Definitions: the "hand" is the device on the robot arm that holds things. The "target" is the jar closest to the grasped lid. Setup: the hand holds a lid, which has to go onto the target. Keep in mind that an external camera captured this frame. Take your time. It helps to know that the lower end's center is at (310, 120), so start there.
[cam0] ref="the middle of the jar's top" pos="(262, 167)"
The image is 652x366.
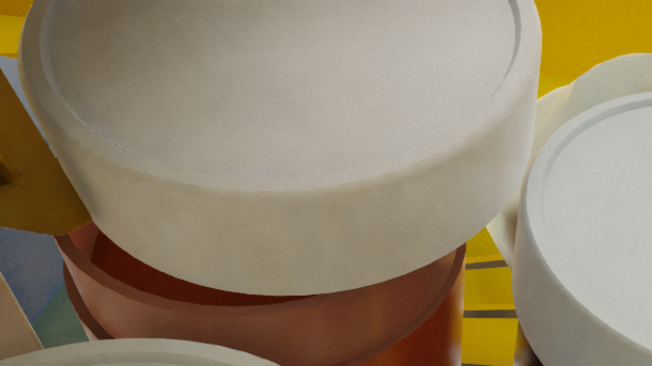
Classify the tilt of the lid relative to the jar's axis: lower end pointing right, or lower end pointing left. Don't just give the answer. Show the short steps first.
Lower end at (310, 120)
10 mm back along its center line: (298, 52)
If it were straight, that would be at (301, 47)
The difference has a component of 3.6 px left
At about 9.14 px/mm, that's 3.6 / 9.14 = 0.4 mm
Its upper end leans asin(0.4 / 10) = 2° that way, so its lower end points right
So: Right
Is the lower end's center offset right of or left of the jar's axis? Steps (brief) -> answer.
Lower end at (310, 120), jar at (262, 167)
Gap along the axis ≈ 5.2 mm
Pushed straight on, it lands at (315, 153)
Its miss has a component of 54.2 px right
Scale that way ≈ 8.3 px/mm
Offset = 54.2 / 8.3 = 6.5 mm
So: Right
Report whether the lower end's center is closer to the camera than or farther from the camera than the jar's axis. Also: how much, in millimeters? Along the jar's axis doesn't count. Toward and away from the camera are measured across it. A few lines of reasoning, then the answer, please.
Lower end at (310, 120), jar at (262, 167)
Gap along the axis ≈ 5.2 mm
Pushed straight on, it lands at (315, 153)
Its miss has a component of 8.2 px farther from the camera
Scale that way ≈ 5.11 px/mm
Offset = 8.2 / 5.11 = 1.6 mm
So: 1.6 mm farther
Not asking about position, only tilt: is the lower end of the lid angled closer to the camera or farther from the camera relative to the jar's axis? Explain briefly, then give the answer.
If it were straight, the lid would be seen about 54° from end-on
It's seen about 49° from end-on
Its upper end leans 54 - 49 = 5° closer to the camera, so its lower end points farther from the camera
So: Farther
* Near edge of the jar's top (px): (281, 314)
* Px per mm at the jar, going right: 8.5
